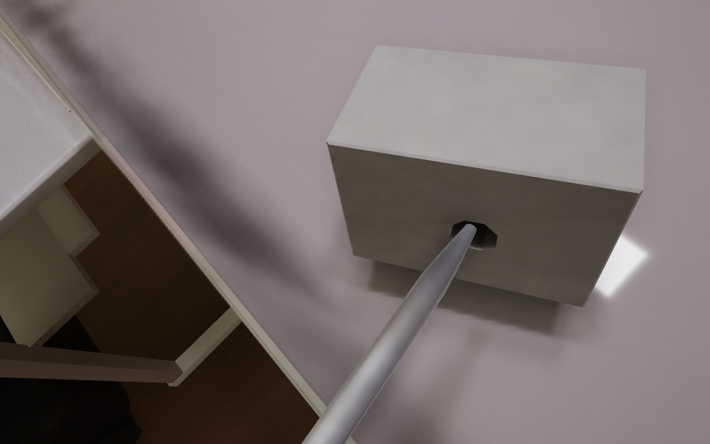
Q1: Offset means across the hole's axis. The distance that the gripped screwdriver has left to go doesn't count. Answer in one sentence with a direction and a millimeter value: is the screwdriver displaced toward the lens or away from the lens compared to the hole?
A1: It is displaced 9.4 mm toward the lens.
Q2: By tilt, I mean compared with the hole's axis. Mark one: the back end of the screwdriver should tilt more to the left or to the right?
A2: right
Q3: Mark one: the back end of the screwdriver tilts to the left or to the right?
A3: left
